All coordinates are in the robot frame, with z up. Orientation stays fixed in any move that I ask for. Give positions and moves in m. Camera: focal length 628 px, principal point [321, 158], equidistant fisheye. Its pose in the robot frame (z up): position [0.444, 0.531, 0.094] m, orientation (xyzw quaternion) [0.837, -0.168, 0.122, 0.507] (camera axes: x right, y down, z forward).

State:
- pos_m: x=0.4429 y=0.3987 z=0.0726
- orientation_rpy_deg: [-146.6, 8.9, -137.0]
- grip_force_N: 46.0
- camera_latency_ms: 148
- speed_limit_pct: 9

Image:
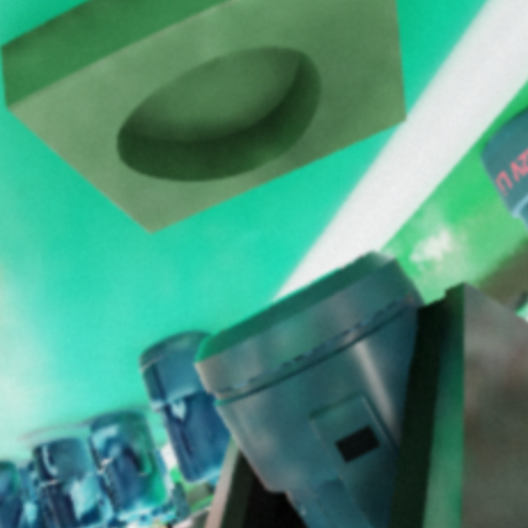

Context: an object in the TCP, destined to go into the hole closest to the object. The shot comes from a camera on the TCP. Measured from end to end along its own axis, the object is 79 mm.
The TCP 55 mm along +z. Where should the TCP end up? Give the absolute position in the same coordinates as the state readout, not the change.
x=0.4429 y=0.3987 z=0.1276
